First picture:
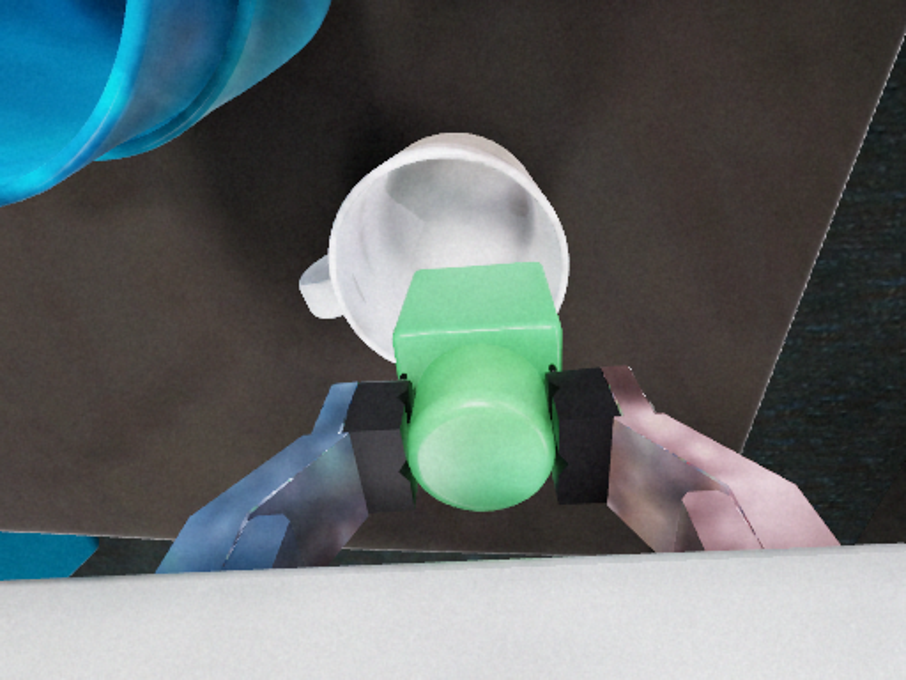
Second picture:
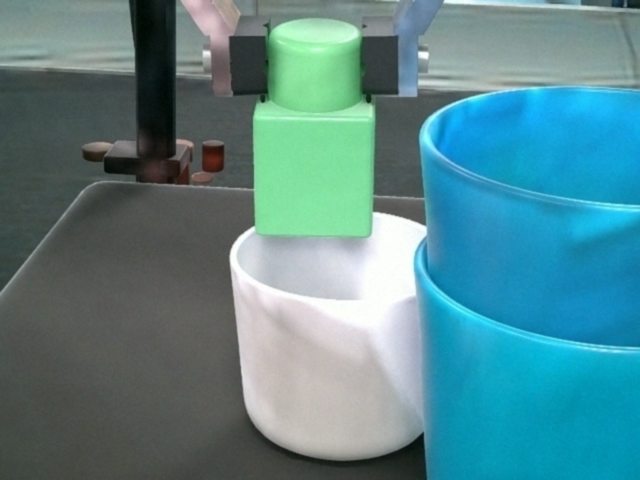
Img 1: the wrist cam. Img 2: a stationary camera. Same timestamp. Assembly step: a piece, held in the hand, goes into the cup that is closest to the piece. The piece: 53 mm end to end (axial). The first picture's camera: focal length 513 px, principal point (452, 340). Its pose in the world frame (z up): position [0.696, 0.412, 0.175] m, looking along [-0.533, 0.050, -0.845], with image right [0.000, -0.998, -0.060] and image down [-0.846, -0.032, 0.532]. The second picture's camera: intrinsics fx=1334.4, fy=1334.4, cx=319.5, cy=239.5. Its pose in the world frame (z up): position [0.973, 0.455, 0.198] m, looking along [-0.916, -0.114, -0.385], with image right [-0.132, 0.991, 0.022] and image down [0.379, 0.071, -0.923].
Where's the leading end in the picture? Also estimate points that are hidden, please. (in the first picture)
(481, 322)
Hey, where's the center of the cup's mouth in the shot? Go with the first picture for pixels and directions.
(445, 276)
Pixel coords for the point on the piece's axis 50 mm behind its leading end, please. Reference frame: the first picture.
(479, 450)
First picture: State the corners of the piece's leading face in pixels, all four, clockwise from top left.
(412, 268), (543, 258), (544, 372), (427, 378)
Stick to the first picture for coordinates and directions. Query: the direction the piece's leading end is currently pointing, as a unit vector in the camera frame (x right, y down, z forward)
[0.05, -0.46, 0.88]
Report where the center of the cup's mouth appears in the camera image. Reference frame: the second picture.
(345, 254)
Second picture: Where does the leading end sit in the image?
(315, 213)
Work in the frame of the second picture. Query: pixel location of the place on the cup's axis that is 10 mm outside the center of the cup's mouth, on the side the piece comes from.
(346, 221)
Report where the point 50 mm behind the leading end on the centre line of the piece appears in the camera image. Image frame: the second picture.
(316, 41)
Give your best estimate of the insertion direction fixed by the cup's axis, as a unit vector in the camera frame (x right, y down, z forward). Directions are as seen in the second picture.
[-0.02, 0.92, 0.39]
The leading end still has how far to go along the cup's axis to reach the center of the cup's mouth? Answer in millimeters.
8.2 mm
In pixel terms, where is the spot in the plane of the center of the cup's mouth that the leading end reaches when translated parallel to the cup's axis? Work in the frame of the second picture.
(315, 240)
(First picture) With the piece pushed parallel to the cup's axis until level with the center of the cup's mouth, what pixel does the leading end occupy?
(481, 307)
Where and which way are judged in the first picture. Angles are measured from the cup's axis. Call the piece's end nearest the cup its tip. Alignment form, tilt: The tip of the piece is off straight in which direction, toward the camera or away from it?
The tip is off straight by 5° away from the camera.
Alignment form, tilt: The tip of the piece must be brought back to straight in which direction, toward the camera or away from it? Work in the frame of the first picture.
The tip must be brought back 5° toward the camera.
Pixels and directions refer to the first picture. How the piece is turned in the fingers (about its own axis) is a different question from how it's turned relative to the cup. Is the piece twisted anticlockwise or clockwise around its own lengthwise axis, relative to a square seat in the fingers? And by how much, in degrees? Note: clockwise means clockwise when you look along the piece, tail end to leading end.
0 degrees
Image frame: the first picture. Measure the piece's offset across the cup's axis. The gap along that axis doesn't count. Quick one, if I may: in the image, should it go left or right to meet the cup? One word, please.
left
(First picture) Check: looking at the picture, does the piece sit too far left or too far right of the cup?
Too far right
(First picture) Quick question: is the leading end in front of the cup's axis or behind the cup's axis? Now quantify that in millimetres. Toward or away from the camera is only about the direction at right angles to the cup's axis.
behind, 8.1 mm
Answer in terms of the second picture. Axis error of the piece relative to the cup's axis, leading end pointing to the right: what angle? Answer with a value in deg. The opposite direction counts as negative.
1
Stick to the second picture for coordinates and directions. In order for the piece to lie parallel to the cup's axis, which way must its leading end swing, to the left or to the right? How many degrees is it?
left, 1 degree
